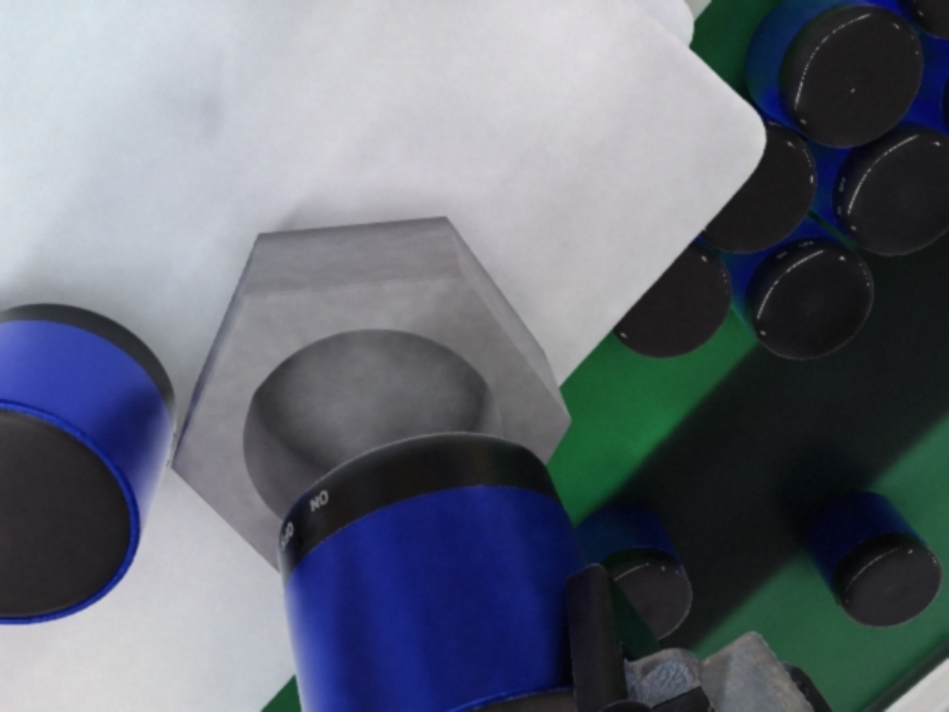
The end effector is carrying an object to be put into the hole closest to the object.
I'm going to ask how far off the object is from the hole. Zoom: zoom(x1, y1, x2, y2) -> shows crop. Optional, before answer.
zoom(140, 152, 700, 712)
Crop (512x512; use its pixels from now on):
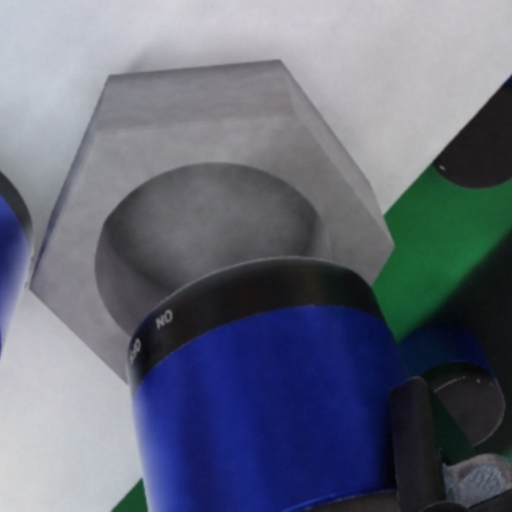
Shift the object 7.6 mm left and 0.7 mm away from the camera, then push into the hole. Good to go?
No. Swing the object's back end 10° left and 24° towards the camera, pivoting on its leading end. Then make that move, and guide it straight in.
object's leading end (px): (249, 322)
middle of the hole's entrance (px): (214, 268)
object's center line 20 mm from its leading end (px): (271, 400)
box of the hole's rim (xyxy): [95, 162, 331, 363]
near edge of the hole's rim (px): (206, 161)
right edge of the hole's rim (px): (332, 260)
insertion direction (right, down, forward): [-0.11, -0.45, 0.89]
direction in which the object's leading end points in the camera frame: [-0.28, -0.75, 0.60]
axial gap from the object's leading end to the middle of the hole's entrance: 25.5 mm
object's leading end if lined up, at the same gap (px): (216, 327)
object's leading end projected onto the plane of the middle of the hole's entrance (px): (244, 264)
